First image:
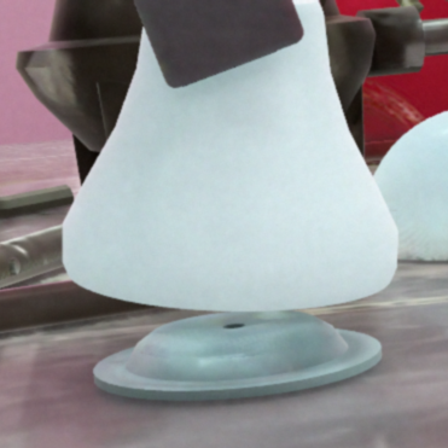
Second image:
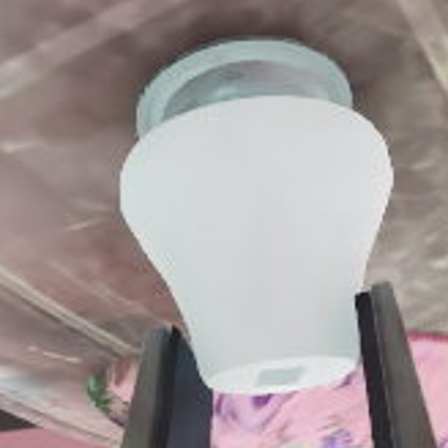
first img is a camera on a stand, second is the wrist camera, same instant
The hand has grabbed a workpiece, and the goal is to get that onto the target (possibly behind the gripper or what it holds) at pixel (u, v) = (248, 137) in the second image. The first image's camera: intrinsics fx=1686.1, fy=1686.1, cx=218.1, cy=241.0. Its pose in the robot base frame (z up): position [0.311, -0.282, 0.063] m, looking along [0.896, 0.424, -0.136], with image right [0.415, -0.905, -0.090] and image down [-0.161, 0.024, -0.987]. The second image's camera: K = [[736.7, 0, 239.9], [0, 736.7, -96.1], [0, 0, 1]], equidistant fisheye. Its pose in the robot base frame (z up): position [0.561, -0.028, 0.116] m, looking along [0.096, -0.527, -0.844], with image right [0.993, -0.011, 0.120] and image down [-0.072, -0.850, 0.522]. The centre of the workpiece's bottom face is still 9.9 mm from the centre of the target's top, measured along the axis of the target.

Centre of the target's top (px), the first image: [234, 326]
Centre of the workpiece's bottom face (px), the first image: [229, 270]
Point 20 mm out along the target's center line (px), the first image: [223, 213]
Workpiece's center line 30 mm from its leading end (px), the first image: [232, 99]
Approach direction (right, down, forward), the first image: [0.09, 0.99, 0.14]
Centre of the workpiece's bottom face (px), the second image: [254, 171]
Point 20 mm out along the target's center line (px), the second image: [260, 208]
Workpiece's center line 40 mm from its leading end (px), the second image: [276, 343]
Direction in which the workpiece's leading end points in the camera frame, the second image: [-0.10, -0.63, 0.77]
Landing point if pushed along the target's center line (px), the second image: [248, 137]
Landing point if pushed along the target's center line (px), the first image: [234, 326]
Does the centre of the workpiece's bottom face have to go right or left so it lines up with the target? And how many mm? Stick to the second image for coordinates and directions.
0 mm
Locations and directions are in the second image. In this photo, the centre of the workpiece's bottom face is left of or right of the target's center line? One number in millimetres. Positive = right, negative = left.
0
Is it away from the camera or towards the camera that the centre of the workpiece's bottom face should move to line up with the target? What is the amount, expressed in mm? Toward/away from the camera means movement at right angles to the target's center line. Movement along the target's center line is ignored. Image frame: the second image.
0 mm
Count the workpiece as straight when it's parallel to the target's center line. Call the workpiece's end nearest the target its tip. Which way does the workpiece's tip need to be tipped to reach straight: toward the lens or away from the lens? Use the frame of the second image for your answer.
Away from the lens, by 7°.
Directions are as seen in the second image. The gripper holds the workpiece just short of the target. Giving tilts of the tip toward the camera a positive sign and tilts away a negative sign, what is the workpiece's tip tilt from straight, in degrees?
+7°
